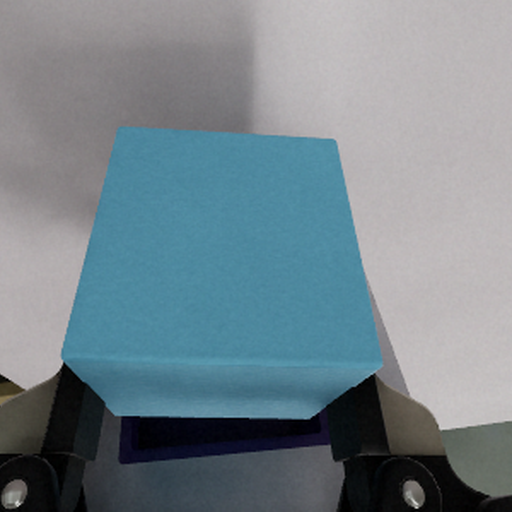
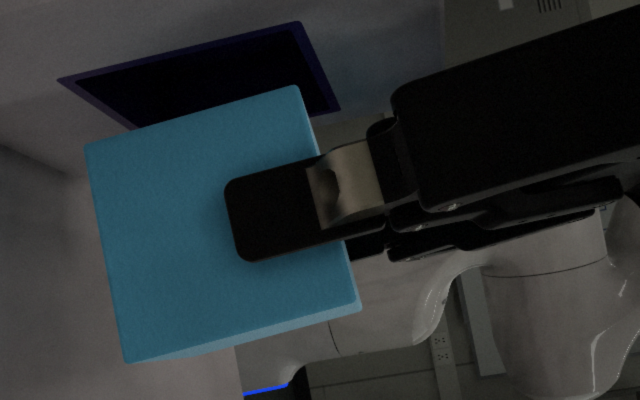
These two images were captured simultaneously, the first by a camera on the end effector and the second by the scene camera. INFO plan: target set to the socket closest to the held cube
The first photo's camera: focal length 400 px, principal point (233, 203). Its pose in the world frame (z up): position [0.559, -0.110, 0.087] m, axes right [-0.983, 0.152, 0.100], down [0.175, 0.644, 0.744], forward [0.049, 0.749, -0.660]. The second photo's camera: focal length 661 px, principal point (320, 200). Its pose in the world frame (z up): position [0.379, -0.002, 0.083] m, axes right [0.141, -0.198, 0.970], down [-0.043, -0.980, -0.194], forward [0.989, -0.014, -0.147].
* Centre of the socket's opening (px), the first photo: (222, 345)
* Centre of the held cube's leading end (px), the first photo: (216, 319)
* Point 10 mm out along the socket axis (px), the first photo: (224, 333)
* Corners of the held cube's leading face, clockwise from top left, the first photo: (141, 240), (294, 247), (311, 419), (112, 416)
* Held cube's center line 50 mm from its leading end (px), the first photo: (225, 246)
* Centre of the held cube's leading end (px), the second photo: (215, 144)
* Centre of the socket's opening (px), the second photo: (217, 97)
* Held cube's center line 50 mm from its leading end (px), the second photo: (252, 300)
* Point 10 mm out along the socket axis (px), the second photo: (221, 126)
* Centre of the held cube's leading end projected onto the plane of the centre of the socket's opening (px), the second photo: (210, 102)
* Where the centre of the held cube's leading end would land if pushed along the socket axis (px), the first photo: (213, 337)
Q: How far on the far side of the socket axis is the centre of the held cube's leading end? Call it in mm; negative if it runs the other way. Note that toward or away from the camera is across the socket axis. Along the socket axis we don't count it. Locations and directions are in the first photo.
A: 2.6
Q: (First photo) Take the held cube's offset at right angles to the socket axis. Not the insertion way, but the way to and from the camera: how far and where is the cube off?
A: 2.6 mm too far from the camera
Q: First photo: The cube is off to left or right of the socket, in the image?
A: Left
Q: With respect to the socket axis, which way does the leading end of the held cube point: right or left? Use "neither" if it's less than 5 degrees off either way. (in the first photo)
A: neither
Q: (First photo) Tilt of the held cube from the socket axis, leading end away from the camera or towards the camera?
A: Away
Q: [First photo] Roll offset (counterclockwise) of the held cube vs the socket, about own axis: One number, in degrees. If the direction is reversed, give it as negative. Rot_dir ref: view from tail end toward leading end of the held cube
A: -5
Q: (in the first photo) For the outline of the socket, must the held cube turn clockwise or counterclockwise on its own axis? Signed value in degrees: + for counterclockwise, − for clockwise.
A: 5
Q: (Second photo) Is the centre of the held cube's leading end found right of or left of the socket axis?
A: Left
